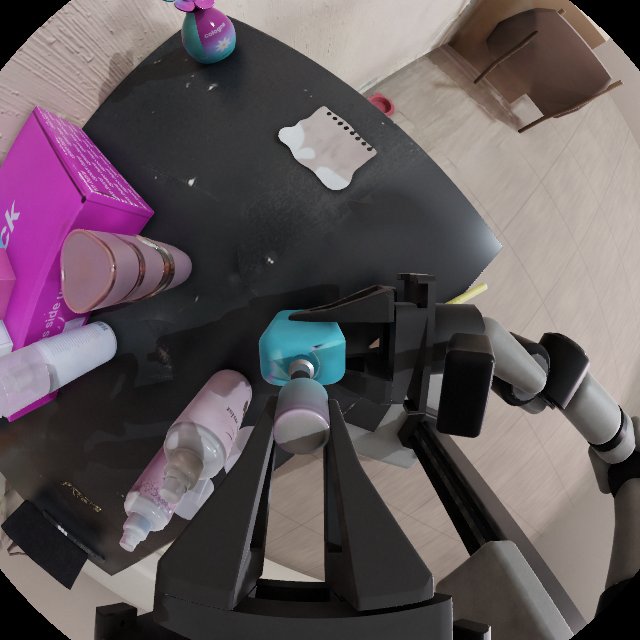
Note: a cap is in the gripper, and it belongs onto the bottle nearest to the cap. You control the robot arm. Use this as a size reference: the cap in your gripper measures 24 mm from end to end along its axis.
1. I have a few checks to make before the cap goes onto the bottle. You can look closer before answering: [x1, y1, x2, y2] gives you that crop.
[250, 350, 360, 460]
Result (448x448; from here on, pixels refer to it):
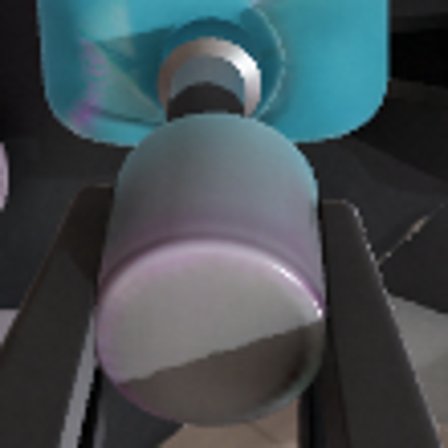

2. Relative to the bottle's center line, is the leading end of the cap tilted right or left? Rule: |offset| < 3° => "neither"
neither

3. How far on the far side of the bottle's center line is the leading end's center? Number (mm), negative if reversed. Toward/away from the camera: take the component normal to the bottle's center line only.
-0.8

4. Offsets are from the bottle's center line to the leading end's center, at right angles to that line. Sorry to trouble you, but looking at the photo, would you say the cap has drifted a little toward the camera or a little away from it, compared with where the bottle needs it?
toward

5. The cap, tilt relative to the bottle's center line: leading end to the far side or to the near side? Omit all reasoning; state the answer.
Near side

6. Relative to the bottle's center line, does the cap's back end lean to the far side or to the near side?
Far side

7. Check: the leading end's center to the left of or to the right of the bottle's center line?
Right

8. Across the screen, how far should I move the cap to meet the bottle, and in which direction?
1.6 mm to the left

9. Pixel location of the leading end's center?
(216, 202)

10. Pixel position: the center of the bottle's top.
(206, 119)

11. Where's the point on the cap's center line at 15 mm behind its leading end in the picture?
(211, 283)

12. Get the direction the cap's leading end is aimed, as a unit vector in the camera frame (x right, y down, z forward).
[-0.02, -0.25, 0.97]

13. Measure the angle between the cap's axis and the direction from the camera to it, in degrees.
31

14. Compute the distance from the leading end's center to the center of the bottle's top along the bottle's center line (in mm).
24.2

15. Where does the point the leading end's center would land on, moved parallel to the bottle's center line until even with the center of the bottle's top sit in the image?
(219, 114)

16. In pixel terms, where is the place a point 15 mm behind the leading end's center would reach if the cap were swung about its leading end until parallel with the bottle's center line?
(213, 275)

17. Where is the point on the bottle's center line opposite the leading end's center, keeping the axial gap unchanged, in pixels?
(200, 208)
